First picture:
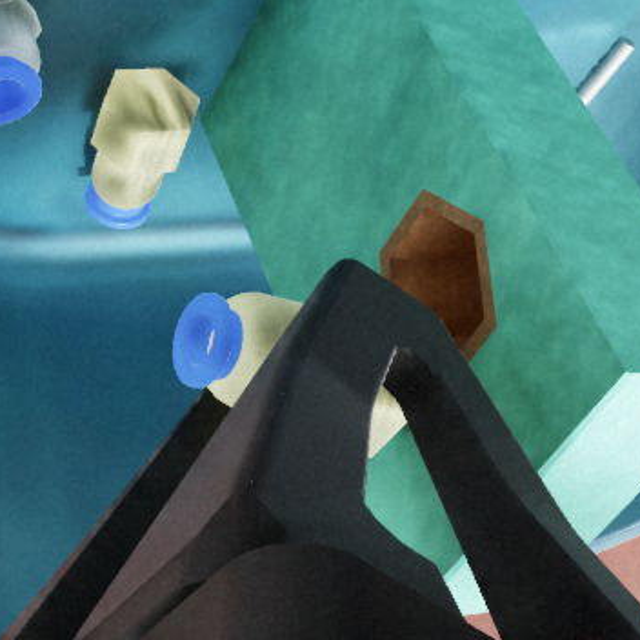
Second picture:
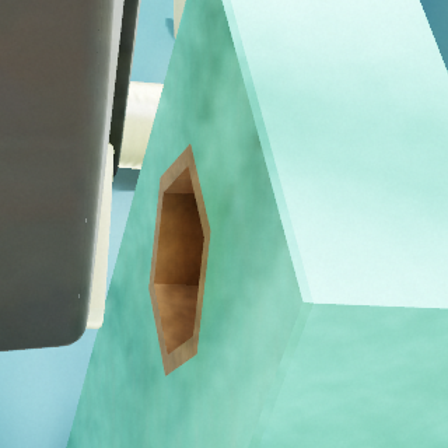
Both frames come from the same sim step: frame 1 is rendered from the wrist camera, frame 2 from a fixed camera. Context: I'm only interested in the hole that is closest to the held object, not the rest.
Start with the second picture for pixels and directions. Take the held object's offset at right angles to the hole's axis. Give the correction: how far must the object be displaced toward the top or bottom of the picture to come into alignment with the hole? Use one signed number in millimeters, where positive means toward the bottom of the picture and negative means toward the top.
+2.1 mm
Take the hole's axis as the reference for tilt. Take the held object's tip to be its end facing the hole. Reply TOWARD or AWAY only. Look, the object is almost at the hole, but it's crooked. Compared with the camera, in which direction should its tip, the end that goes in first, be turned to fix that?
AWAY
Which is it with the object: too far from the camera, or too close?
Too close to the camera, 10.7 mm.
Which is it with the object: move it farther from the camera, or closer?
Move it farther from the camera, 10.7 mm.
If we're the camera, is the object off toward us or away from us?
toward us
